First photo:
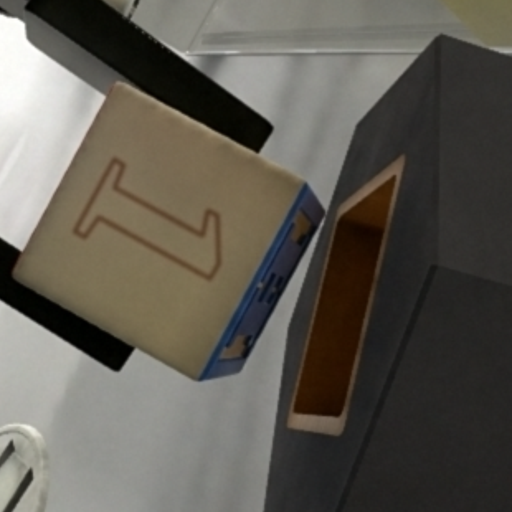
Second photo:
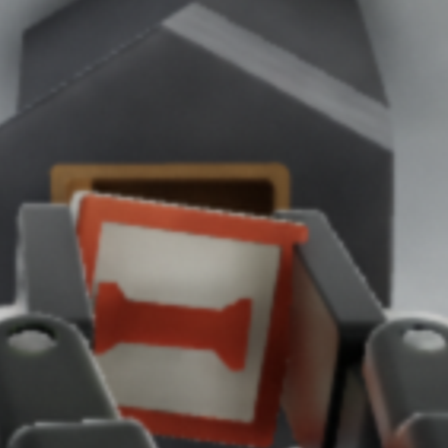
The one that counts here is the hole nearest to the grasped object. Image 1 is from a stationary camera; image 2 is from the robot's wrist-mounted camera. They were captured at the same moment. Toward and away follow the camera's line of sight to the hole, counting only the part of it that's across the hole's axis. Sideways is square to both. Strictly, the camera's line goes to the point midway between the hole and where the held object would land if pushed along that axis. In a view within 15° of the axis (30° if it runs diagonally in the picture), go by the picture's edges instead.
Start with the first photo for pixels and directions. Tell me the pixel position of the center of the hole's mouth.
(339, 304)
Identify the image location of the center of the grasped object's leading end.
(271, 289)
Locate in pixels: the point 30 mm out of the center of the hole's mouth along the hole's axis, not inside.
(141, 250)
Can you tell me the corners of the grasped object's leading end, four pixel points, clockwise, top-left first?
(311, 178), (328, 211), (238, 378), (199, 385)
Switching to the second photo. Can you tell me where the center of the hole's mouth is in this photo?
(170, 279)
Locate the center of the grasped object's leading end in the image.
(155, 301)
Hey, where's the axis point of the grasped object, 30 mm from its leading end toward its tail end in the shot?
(178, 319)
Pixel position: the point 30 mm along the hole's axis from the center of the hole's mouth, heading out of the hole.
(135, 346)
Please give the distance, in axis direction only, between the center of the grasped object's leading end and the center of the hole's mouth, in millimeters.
10.5 mm
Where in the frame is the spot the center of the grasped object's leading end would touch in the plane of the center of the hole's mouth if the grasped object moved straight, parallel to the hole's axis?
(167, 280)
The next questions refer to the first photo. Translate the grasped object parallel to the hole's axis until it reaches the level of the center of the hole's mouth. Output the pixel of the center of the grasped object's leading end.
(339, 307)
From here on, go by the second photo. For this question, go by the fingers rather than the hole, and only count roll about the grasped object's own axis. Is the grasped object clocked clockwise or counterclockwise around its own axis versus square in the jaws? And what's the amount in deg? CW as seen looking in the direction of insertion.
clockwise, 7 degrees
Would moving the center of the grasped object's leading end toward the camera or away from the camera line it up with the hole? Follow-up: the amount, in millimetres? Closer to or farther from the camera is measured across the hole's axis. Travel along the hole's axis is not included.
toward, 0.3 mm
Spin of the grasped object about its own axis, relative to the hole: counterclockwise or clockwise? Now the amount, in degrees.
clockwise, 10 degrees
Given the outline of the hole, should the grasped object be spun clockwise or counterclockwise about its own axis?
counterclockwise
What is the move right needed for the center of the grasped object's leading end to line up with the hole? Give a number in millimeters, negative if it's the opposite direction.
0.4
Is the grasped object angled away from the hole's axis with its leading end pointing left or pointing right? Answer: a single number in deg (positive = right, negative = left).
-7
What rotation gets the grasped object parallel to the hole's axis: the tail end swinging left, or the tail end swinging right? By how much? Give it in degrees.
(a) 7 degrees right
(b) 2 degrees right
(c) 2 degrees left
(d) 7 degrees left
d
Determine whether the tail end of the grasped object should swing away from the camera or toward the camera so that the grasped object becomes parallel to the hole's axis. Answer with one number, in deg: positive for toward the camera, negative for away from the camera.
-20
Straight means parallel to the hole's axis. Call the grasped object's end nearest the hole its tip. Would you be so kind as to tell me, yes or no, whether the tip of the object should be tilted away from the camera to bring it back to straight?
No
